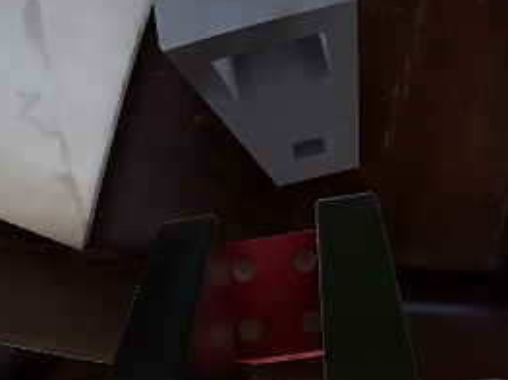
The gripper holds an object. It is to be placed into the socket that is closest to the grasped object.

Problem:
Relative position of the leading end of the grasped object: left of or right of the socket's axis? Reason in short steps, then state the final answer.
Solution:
Leading end at (279, 249), socket at (276, 69)
Gap along the axis ≈ 26.1 mm
Pushed straight in, it lands at (242, 75)
Its miss has a component of 35.0 px left
Scale that way ≈ 6.76 px/mm
Offset = 35.0 / 6.76 = 5.2 mm
=> Left
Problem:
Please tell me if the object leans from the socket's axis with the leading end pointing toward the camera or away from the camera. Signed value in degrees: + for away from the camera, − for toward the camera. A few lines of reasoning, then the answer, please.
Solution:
If it were straight, the object would be seen about 85° from end-on
It's seen about 76° from end-on
Its tail end leans 85 - 76 = 9° toward the camera, so its leading end points away from the camera
=> 9
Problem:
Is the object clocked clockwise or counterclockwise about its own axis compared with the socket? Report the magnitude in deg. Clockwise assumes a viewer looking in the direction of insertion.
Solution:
Clockwise, 1°
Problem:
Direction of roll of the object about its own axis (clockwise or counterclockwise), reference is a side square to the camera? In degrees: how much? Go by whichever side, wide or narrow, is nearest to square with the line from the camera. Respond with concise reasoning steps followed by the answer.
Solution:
Across its leading end, its midline runs from (227, 257) to (332, 240)
Square to the camera, that would run from (225, 256) to (332, 242)
So it's rolled about 8° counterclockwise
=> Counterclockwise, 8°
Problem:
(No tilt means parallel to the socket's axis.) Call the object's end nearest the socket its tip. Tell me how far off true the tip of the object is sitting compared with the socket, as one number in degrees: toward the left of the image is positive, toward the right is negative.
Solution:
-4°
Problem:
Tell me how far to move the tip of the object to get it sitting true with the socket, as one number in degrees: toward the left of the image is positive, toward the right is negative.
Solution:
4°
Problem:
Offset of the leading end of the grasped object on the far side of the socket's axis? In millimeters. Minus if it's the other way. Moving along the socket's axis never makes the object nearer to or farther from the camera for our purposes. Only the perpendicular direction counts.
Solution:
-0.4
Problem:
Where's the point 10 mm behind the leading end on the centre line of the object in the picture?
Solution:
(288, 321)
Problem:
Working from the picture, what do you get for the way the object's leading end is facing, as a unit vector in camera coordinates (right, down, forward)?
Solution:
[-0.12, -0.94, 0.33]
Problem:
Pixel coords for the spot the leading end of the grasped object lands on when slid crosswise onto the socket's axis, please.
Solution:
(316, 241)
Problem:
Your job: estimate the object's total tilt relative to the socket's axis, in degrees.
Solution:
10°
